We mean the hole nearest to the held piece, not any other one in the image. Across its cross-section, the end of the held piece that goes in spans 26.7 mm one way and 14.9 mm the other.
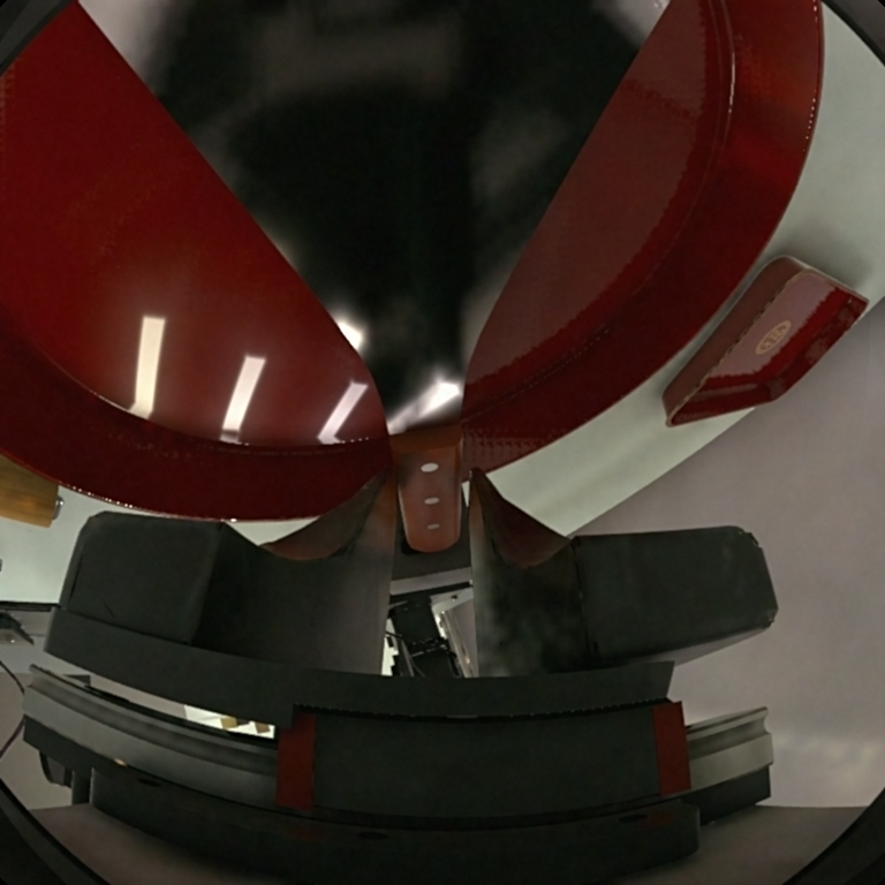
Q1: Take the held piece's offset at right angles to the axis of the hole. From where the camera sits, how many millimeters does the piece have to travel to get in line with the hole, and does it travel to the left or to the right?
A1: 4.7 mm, to the left
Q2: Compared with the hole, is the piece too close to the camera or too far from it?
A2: Too close
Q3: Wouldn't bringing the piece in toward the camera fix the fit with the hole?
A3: No
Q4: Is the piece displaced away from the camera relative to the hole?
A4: No
